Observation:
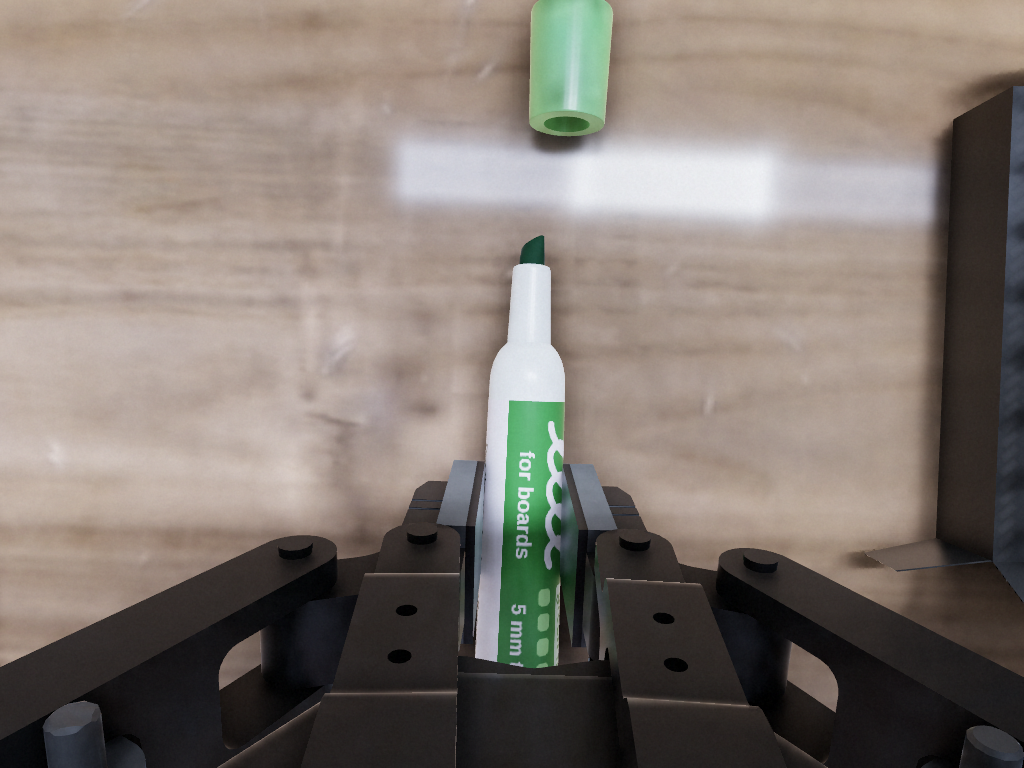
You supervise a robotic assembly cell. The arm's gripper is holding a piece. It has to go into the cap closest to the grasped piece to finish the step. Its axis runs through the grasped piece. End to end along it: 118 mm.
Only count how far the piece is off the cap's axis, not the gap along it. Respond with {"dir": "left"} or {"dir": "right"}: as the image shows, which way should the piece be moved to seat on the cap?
{"dir": "right"}

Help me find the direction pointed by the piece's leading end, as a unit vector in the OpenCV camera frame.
[0.04, -1.00, 0.01]

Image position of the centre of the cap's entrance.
(566, 124)

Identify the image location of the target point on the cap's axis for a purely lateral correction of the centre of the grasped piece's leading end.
(561, 234)

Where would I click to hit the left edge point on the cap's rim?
(543, 123)

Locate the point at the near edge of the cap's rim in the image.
(567, 116)

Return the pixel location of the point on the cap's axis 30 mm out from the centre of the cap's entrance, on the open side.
(559, 268)

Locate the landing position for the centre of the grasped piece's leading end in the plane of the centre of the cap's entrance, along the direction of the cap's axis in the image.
(542, 127)

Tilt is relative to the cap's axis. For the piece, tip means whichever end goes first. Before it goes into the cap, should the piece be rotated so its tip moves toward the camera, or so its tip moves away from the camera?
It should be rotated so its tip moves toward the camera.

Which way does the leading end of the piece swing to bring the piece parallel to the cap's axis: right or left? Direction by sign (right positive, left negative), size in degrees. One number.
0

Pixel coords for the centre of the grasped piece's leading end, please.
(537, 235)

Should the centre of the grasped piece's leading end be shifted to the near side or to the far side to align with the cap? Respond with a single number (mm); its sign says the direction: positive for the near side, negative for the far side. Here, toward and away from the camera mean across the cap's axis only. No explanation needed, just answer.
2.6

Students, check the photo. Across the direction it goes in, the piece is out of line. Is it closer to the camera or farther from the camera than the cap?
Farther

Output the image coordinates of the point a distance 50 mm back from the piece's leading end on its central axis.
(527, 470)
